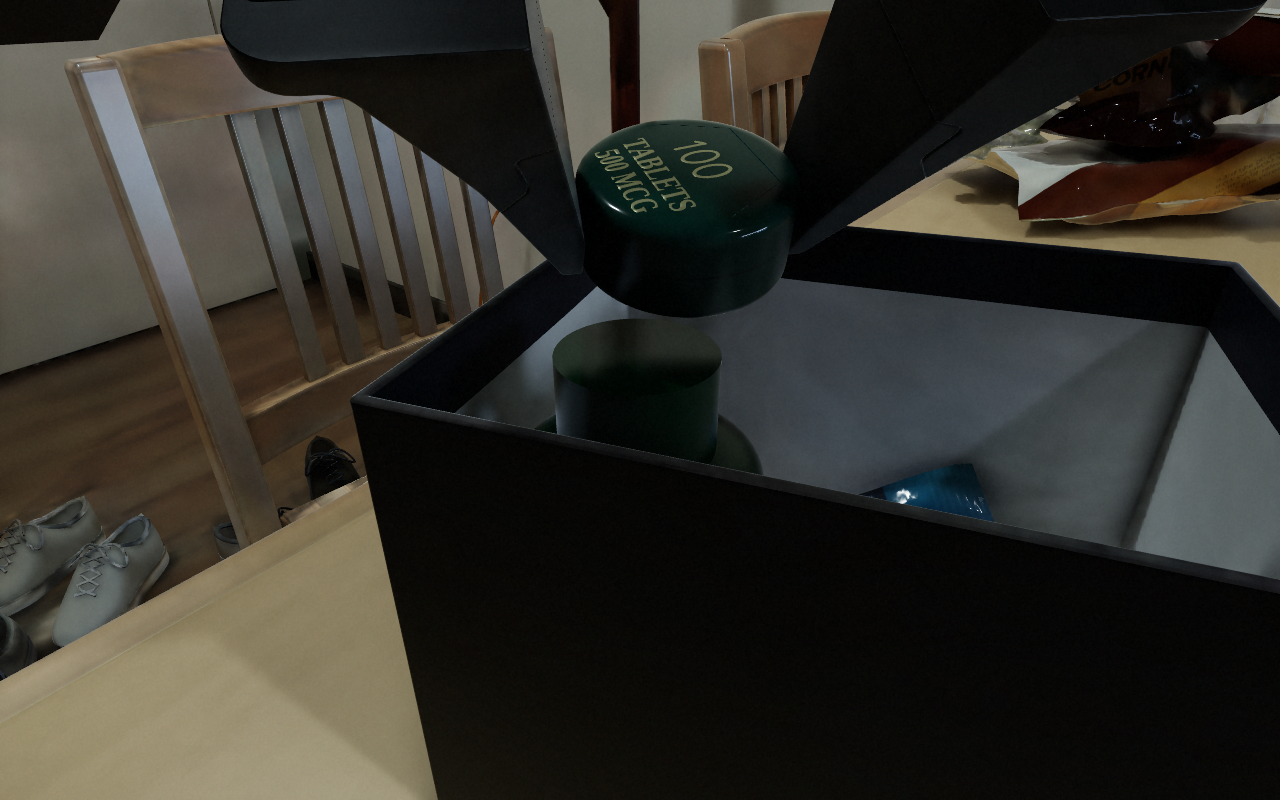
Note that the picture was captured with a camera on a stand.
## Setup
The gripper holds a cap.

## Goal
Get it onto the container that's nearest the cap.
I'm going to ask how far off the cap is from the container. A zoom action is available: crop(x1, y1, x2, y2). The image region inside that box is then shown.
crop(460, 100, 830, 470)
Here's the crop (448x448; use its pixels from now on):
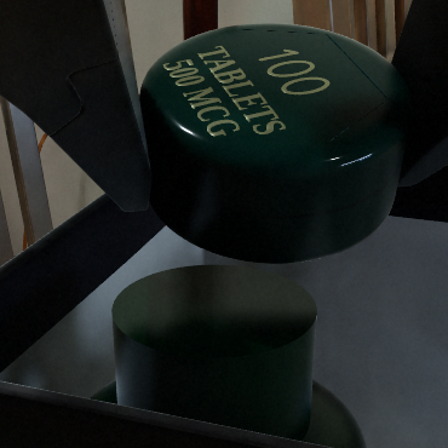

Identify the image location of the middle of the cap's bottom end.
(269,184)

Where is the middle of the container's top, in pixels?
(214,306)

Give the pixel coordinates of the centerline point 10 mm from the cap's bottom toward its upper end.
(273,130)

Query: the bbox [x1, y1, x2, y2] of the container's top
[112, 264, 317, 357]

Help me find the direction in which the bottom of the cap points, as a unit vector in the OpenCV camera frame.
[-0.01, 0.68, 0.74]

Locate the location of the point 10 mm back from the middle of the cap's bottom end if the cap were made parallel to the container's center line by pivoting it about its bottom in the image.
(271,121)

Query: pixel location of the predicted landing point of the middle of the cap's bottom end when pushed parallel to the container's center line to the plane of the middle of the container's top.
(267,262)

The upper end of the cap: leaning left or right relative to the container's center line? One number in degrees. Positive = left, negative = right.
-1

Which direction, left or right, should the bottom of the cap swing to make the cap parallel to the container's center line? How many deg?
1° right

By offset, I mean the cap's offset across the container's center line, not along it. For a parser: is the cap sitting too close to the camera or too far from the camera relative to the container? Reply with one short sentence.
It is too far from the camera.

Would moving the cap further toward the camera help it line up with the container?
Yes

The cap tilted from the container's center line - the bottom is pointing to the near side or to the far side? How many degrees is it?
17° to the far side

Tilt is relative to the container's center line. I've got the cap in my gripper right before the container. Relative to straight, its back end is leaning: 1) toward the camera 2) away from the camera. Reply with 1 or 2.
1
